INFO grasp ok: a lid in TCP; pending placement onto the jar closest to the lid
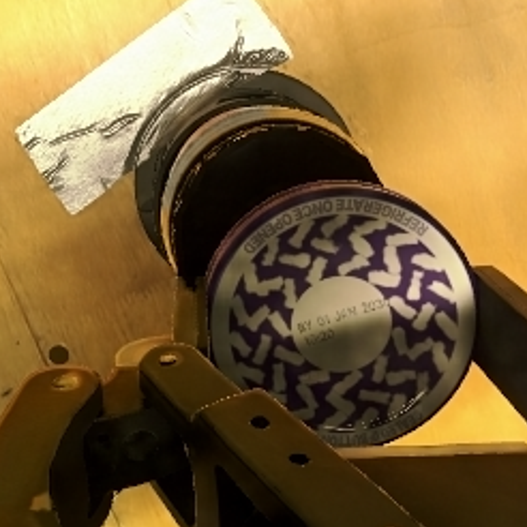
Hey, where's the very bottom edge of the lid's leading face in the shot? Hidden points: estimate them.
(329, 437)
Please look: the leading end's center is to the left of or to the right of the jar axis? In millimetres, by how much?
11 mm right
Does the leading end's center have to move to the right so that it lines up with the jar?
no
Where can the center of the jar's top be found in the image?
(285, 240)
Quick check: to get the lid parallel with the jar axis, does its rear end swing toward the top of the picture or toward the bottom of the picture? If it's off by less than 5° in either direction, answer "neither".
neither
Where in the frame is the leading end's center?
(334, 313)
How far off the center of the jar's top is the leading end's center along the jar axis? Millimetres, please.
Unclear from nearly end-on: roughly 0 to 18 mm. A look from the side would help.
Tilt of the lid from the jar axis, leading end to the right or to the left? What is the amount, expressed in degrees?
0°
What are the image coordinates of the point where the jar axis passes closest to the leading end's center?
(292, 251)
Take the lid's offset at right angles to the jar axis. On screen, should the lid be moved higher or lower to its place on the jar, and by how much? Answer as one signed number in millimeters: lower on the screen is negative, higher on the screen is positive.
+16 mm
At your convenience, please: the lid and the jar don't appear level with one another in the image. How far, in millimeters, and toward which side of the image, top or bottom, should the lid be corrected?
Toward the top, 16 mm
